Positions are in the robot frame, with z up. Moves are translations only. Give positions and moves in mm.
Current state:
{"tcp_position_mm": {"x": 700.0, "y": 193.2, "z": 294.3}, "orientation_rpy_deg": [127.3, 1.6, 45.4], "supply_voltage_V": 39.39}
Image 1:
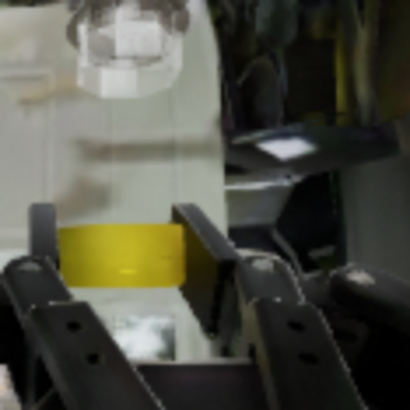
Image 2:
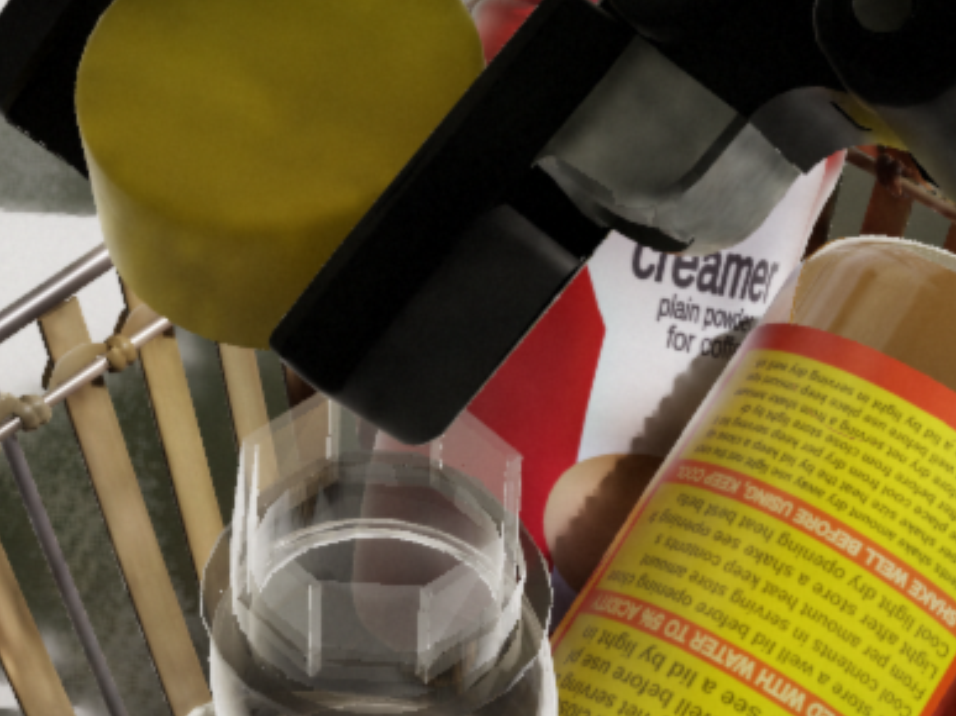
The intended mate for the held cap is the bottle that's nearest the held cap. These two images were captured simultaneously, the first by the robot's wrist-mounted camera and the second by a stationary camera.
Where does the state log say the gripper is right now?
{"x": 700.0, "y": 193.2, "z": 294.3}
